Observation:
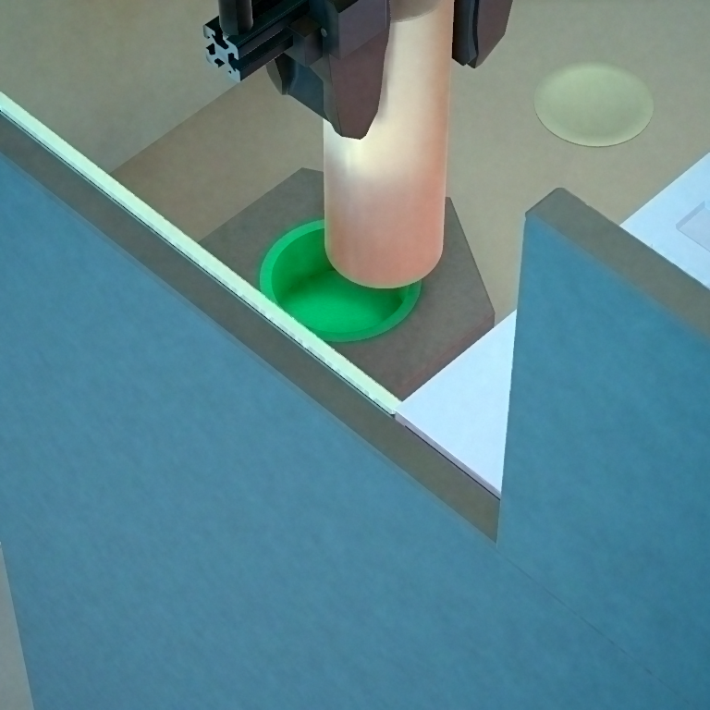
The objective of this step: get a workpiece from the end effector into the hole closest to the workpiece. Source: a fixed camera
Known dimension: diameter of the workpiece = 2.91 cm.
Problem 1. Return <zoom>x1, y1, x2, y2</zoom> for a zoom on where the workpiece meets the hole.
<zoom>170, 70, 590, 490</zoom>
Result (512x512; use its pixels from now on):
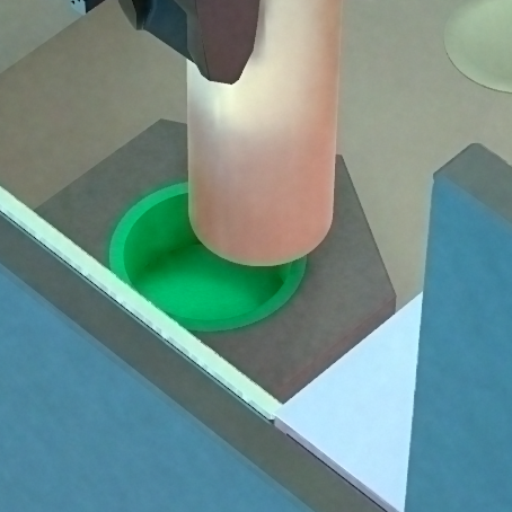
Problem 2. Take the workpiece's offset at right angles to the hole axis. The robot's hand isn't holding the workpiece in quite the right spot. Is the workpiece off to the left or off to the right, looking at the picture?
It's off to the right.
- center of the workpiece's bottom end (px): (260, 211)
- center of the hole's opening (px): (207, 254)
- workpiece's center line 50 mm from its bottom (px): (263, 37)
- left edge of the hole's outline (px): (123, 253)
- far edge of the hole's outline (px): (208, 190)
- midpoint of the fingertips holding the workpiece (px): (273, 17)
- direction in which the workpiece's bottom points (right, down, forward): [0.00, 0.62, 0.78]
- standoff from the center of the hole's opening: 13.5 mm
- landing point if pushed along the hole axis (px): (259, 254)
